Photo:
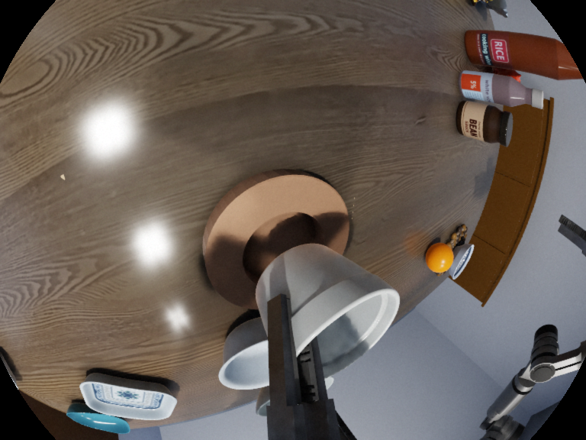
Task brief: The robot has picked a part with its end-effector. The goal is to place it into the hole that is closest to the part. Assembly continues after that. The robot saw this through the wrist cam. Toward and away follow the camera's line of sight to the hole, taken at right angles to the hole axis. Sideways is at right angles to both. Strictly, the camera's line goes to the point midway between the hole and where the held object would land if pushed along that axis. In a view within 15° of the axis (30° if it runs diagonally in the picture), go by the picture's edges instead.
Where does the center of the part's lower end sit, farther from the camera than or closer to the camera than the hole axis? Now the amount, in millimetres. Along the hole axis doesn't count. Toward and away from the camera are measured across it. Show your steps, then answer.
Leading end at (297, 281), hole at (286, 253)
Gap along the axis ≈ 29.9 mm
Pushed straight in, it lands at (282, 260)
Its miss has a component of 3.1 px farther from the camera
Scale that way ≈ 0.84 px/mm
Offset = 3.1 / 0.84 = 3.7 mm
So: 3.7 mm farther

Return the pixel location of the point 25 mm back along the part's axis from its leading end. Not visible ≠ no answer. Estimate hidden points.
(314, 302)

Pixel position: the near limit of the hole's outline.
(264, 222)

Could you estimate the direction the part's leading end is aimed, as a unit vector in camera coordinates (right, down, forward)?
[-0.46, -0.41, 0.79]

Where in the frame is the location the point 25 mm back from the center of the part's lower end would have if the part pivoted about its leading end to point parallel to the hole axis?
(313, 303)

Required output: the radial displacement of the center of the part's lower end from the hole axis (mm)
7.4
